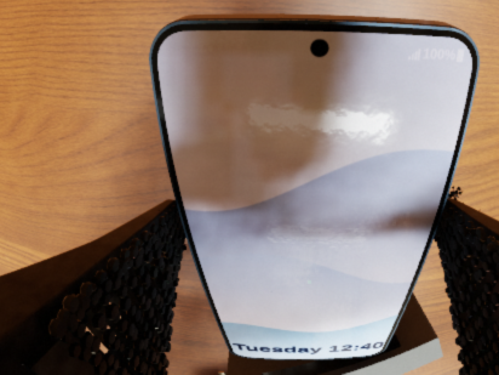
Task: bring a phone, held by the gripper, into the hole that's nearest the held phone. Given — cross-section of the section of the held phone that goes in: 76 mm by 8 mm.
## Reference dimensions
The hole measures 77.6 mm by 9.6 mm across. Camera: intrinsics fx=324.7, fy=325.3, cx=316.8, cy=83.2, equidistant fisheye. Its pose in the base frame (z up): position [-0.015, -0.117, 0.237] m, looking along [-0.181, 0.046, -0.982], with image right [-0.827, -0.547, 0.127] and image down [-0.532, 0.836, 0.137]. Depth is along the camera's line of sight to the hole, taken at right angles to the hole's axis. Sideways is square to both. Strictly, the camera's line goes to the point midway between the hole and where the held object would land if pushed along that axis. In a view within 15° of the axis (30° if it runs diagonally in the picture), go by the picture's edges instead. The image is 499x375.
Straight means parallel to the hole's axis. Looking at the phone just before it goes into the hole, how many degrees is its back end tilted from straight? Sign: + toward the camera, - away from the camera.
+19.9°

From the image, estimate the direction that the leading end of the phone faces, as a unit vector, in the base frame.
[-0.53, 0.82, -0.21]

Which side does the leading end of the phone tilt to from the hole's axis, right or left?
Left

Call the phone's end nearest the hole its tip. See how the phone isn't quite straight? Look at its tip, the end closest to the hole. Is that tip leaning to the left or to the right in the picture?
Left

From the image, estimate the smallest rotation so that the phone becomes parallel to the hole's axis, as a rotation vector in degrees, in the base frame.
[7, 10, 21]

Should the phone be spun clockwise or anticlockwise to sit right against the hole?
anticlockwise

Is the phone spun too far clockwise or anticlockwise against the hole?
clockwise

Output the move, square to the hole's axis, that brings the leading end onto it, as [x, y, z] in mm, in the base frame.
[-3.5, -4.8, 0.7]
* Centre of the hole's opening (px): (328,364)
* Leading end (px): (307,353)
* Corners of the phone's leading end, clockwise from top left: (241,345), (372,343), (374,356), (240,357)
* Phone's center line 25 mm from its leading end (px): (308,334)
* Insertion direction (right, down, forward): [0.35, 0.92, 0.17]
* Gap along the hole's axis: 15.1 mm
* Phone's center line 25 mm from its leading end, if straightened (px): (287,328)
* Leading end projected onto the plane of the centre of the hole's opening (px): (317,366)
